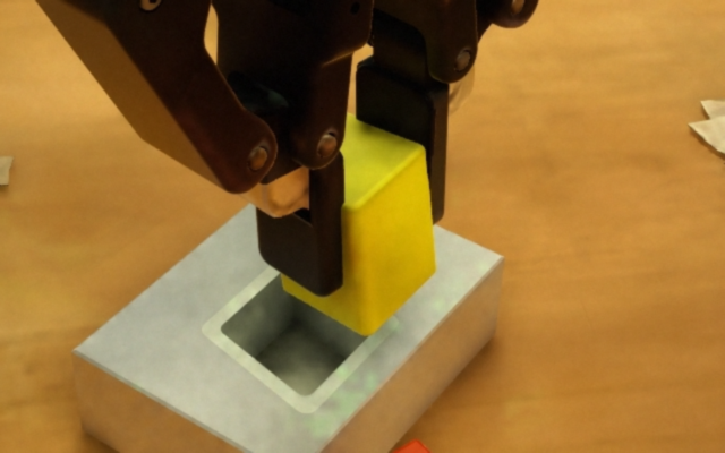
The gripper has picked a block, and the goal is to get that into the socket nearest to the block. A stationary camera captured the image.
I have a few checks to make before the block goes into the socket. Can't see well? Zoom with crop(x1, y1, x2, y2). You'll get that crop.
crop(160, 33, 580, 453)
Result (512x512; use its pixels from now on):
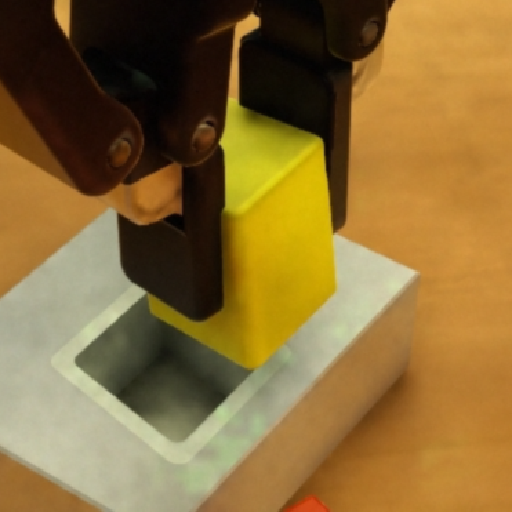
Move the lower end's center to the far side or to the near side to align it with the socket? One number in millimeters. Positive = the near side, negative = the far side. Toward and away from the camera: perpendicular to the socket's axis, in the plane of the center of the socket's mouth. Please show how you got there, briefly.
Lower end at (244, 304), socket at (170, 358)
Gap along the axis ≈ 10.6 mm
Pushed straight in, it lands at (242, 344)
Its miss has a component of 14.9 px to the far side
Scale that way ≈ 3.69 px/mm
Offset = 14.9 / 3.69 = 4.0 mm
Final answer: +4.0
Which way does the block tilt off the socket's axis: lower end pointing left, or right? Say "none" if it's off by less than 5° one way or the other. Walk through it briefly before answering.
Lower end at (244, 304)
30 mm back along its center line: (226, 170)
If it were straight, that would be at (248, 181)
The difference has a component of 22.1 px left
At about 5.61 px/mm, that's 22.1 / 5.61 = 3.9 mm
Its upper end leans asin(3.9 / 30) = 7° that way, so its lower end points right
Final answer: Right
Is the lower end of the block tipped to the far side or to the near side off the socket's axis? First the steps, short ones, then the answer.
Lower end at (244, 304)
30 mm back along its center line: (226, 170)
If it were straight, that would be at (248, 181)
The difference has a component of 13.0 px to the far side
At about 3.55 px/mm, that's 13.0 / 3.55 = 3.7 mm
Its upper end leans asin(3.7 / 30) = 7° that way, so its lower end points to the near side
Final answer: Near side
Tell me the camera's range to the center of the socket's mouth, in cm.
34.7 cm
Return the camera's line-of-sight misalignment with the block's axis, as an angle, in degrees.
54°
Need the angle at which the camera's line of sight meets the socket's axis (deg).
45°
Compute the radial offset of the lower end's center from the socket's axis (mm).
14.2 mm
